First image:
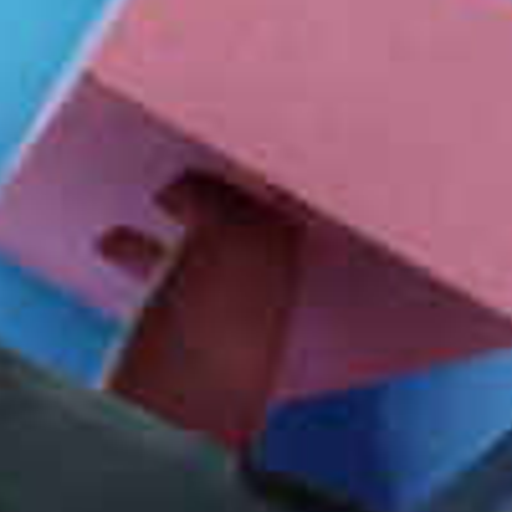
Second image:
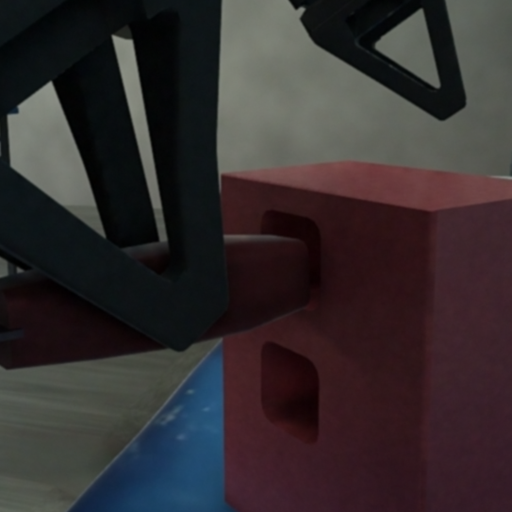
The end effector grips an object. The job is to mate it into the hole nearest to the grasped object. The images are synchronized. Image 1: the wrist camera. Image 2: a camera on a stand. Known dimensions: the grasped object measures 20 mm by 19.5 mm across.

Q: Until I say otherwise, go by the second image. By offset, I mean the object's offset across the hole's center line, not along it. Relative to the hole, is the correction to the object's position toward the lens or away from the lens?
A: Away from the lens

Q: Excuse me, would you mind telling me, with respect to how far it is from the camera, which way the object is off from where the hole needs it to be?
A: Too near the camera

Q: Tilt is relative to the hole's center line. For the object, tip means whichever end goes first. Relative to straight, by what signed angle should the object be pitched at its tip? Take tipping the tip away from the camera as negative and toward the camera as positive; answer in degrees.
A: +3°

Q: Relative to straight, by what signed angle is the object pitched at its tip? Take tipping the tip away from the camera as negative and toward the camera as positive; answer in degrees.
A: -3°

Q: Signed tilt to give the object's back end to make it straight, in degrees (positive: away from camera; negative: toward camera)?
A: +3°

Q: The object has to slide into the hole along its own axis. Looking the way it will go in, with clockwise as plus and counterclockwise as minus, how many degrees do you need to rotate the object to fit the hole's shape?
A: +4°

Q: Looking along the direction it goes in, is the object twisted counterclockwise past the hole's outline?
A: Yes.

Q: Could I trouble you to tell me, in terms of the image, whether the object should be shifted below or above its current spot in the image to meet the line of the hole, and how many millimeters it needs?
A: Above, 3 mm

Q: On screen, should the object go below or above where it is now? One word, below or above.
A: above

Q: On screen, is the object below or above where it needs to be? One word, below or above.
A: below
